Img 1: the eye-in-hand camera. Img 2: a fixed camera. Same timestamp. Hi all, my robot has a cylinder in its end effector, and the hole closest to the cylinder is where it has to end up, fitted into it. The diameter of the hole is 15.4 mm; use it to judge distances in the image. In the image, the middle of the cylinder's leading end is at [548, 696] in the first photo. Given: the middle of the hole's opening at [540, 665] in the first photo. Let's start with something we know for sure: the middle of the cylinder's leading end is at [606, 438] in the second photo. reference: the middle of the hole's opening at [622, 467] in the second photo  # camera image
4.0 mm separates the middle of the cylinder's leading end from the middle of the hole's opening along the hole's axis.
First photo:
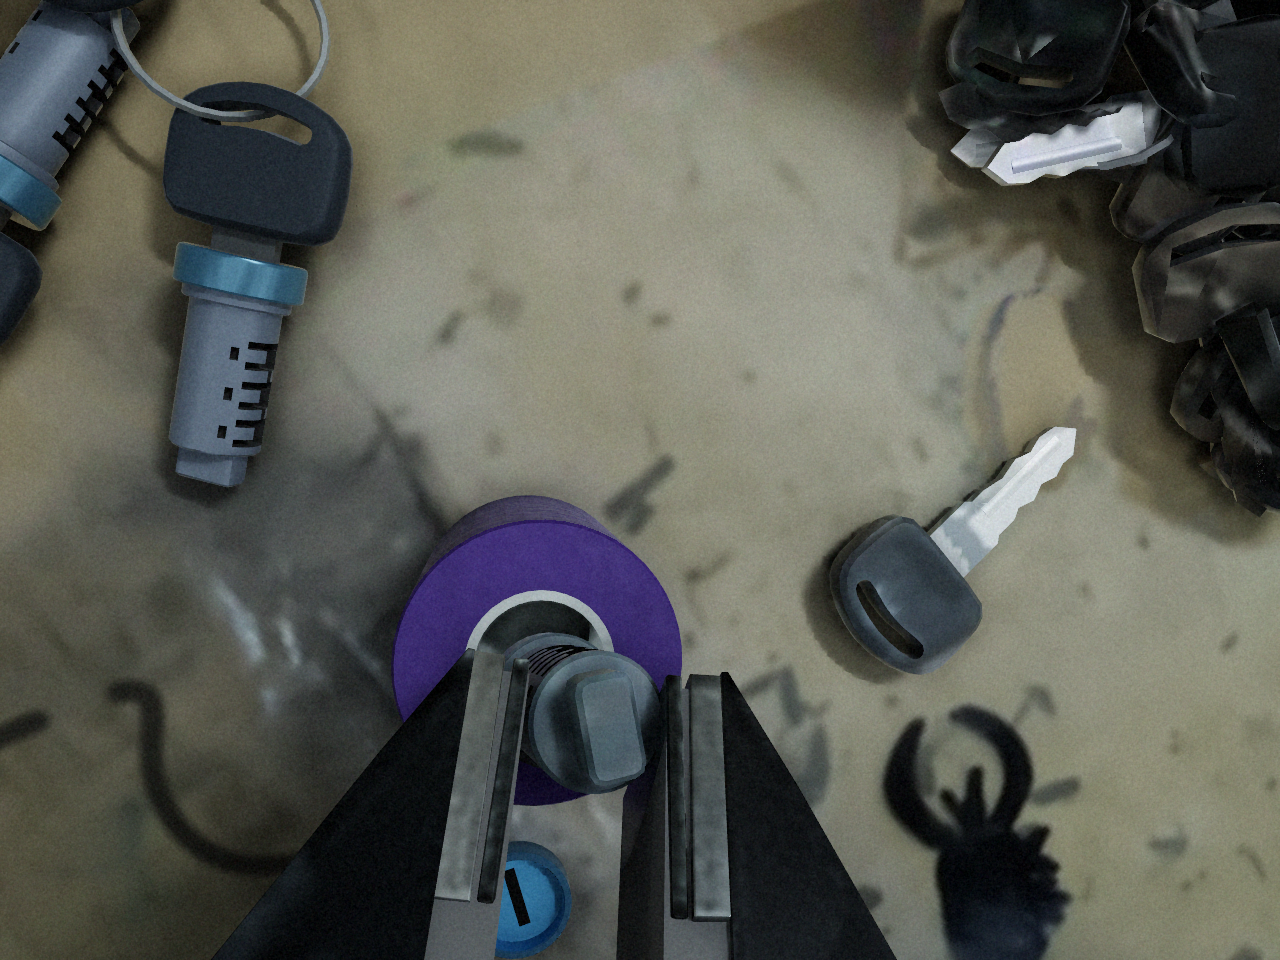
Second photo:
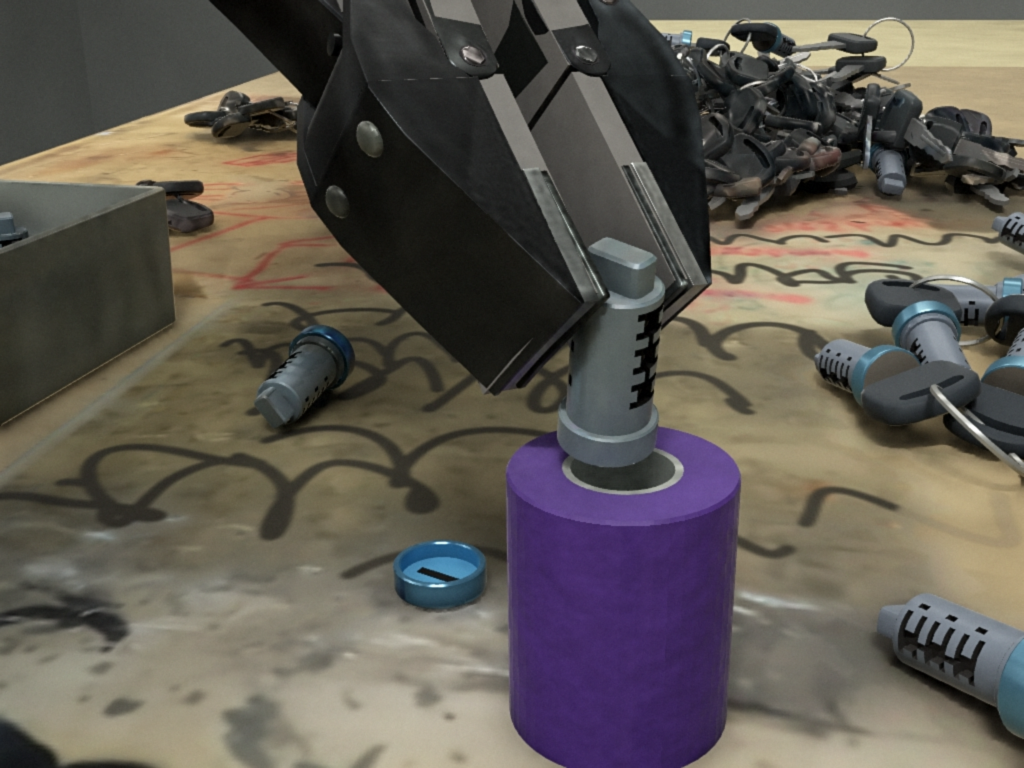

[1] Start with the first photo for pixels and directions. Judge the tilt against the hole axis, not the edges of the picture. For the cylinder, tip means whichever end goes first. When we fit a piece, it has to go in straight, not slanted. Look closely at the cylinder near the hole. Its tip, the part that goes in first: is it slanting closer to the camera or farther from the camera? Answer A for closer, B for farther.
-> B

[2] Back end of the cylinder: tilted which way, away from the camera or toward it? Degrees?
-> Toward the camera, 9°

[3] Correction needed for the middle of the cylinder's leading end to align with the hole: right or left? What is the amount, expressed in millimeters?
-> 0 mm

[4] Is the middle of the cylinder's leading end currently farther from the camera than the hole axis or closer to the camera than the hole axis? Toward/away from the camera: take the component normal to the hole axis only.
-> farther

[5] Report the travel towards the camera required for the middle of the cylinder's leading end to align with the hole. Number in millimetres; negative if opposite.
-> 3
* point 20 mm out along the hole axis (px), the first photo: [550, 715]
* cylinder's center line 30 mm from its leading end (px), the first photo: [609, 727]
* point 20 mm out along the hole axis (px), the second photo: [625, 339]
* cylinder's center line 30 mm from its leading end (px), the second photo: [621, 257]
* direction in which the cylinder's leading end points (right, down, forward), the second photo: [-0.03, 0.83, 0.55]
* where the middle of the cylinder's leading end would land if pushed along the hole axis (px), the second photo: [605, 463]
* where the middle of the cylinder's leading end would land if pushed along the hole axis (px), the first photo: [546, 687]
